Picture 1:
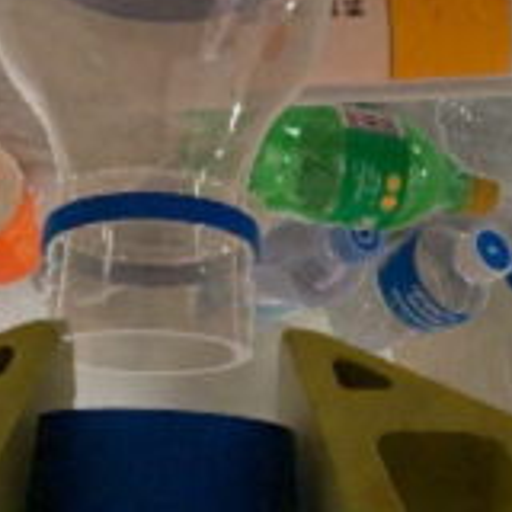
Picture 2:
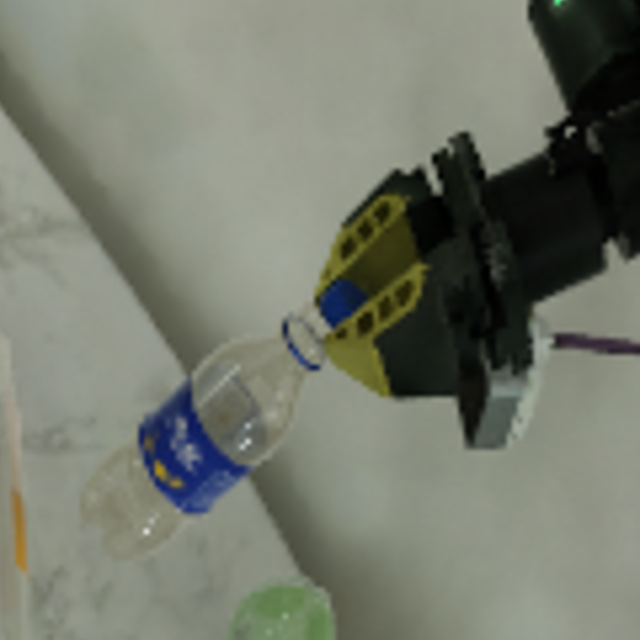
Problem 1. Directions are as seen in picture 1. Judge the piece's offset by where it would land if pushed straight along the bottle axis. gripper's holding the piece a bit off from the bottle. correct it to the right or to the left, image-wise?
to the left
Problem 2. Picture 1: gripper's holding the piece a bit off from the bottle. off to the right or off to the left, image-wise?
to the right
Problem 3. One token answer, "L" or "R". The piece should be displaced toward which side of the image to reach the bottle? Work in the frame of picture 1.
L
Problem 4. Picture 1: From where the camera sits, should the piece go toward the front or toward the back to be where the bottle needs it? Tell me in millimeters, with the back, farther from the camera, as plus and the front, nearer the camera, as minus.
+5.0 mm
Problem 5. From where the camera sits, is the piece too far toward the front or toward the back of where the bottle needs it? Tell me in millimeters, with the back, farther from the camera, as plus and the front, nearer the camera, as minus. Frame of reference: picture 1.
-5.0 mm
